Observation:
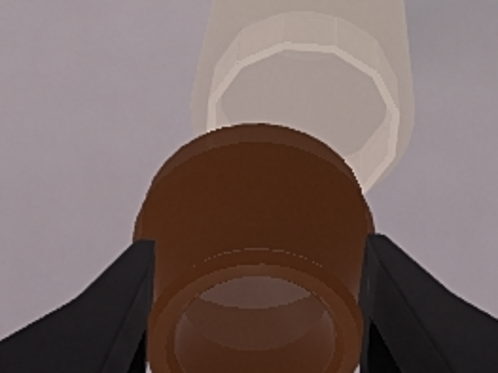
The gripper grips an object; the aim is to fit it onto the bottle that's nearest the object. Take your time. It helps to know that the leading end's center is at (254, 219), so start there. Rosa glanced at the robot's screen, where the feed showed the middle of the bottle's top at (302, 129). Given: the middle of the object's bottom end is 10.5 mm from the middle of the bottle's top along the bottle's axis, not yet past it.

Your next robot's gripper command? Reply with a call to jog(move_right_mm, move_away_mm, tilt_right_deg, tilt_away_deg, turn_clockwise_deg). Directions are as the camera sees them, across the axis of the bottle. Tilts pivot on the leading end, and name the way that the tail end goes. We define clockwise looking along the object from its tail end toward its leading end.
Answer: jog(6.9, -12.5, -4, 0, 0)
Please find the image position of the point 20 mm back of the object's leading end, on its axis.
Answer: (255, 291)
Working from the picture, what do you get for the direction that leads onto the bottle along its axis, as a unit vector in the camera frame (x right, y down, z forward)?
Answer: [-0.01, -0.40, 0.92]
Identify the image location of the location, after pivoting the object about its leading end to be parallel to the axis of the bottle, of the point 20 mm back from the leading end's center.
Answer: (247, 289)
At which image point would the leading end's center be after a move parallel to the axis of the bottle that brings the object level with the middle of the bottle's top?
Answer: (258, 186)
